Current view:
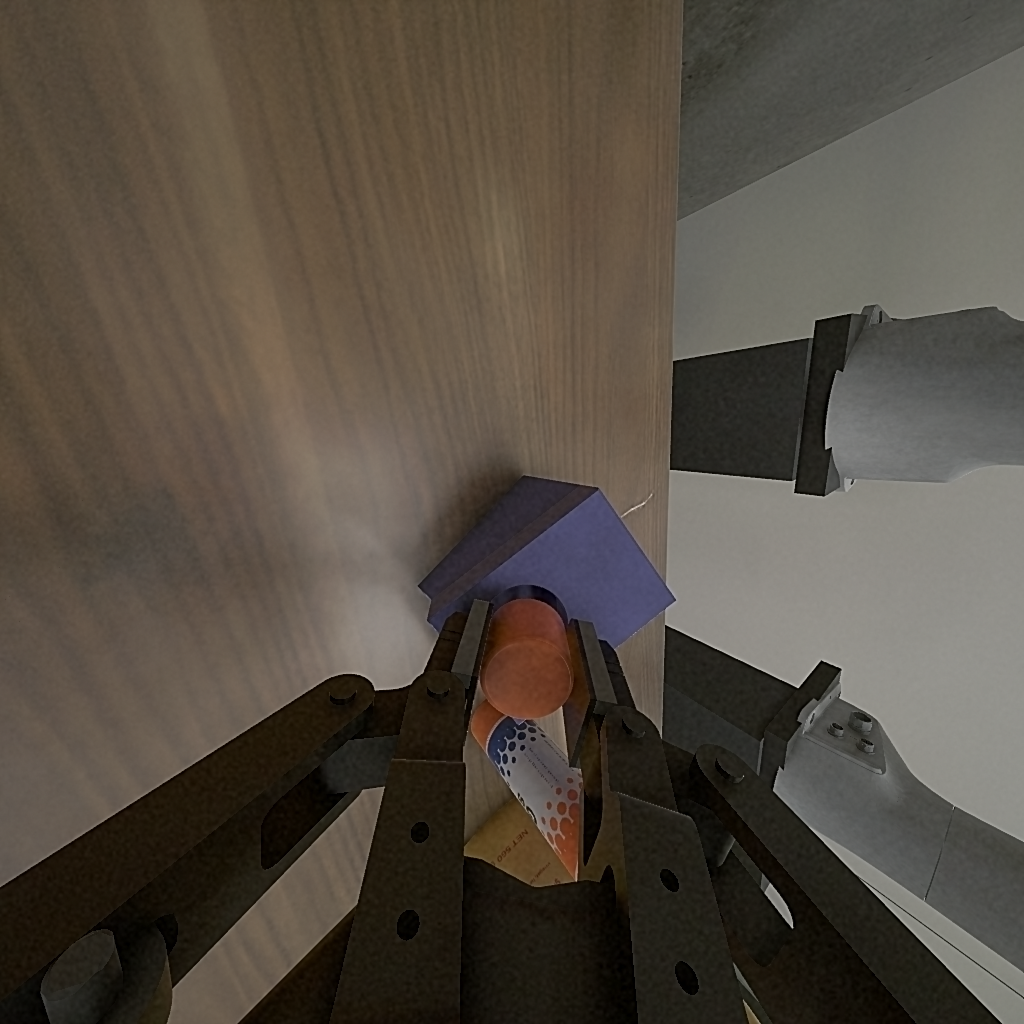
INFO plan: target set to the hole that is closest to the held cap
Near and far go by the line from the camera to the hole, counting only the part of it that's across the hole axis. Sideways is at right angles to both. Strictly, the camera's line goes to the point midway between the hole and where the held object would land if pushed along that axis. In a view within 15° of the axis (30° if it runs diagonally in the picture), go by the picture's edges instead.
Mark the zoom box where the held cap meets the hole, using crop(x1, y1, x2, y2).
crop(450, 570, 600, 720)
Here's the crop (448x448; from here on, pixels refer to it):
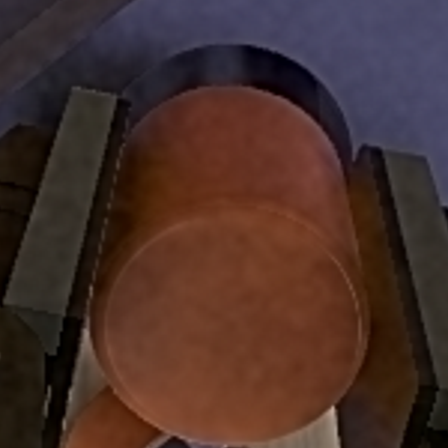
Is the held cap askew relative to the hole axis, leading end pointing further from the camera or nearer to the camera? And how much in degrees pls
1° nearer
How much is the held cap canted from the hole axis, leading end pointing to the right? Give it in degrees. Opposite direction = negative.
+11
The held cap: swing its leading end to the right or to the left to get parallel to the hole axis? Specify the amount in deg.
11° left
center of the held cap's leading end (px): x=227, y=192
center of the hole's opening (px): x=222, y=173
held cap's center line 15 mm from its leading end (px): x=228, y=270
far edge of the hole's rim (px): x=267, y=288
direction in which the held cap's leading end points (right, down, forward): [0.04, -0.20, 0.98]
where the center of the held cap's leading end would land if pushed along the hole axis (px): x=221, y=176
